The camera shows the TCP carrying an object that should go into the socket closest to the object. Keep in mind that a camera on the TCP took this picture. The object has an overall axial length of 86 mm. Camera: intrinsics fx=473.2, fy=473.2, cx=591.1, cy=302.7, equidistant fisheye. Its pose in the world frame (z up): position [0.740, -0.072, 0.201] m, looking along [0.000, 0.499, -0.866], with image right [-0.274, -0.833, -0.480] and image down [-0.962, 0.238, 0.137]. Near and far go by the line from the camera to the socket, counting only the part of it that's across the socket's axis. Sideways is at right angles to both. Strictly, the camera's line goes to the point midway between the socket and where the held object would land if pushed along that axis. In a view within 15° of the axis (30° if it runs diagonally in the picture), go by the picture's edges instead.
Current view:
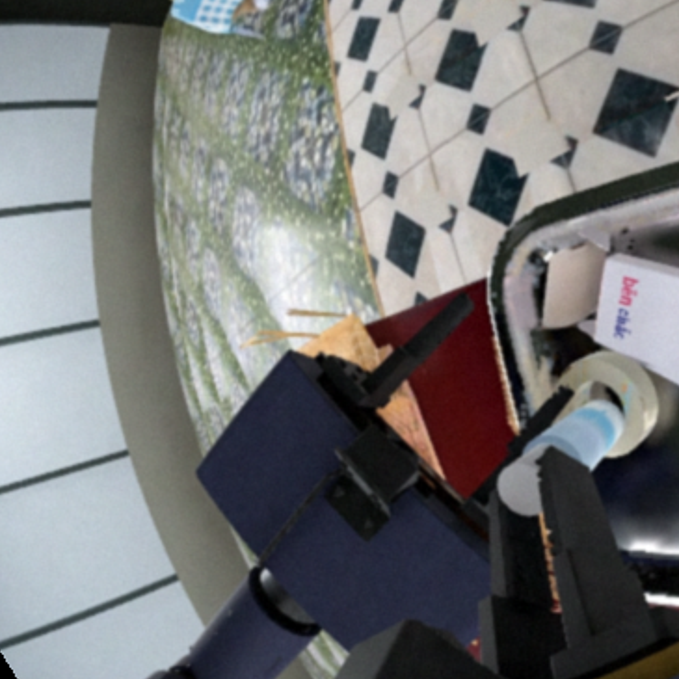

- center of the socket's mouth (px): (598, 409)
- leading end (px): (600, 422)
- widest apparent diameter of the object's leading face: 47 px
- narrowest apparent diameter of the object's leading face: 43 px
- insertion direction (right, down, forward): [0.48, -0.14, 0.87]
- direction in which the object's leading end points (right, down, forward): [0.27, 0.00, 0.96]
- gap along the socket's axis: 5.5 mm
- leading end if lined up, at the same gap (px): (592, 413)
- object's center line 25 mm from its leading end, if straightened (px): (572, 442)
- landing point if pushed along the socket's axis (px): (606, 417)
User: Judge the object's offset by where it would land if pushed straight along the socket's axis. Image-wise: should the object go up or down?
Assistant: Up
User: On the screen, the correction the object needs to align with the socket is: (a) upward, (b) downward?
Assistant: (a) upward
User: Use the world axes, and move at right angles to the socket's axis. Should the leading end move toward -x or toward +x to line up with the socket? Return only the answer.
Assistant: +x
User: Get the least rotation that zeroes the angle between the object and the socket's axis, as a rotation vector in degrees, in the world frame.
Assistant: [-15, -5, 0]
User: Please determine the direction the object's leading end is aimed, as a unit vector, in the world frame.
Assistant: [-0.08, 0.25, -0.96]
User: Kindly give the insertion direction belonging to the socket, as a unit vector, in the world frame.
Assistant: [0.00, 0.00, -1.00]
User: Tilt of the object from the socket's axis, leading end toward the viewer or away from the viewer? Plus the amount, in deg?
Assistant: 15 degrees away
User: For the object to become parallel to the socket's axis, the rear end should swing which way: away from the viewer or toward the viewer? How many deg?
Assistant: 15 degrees away
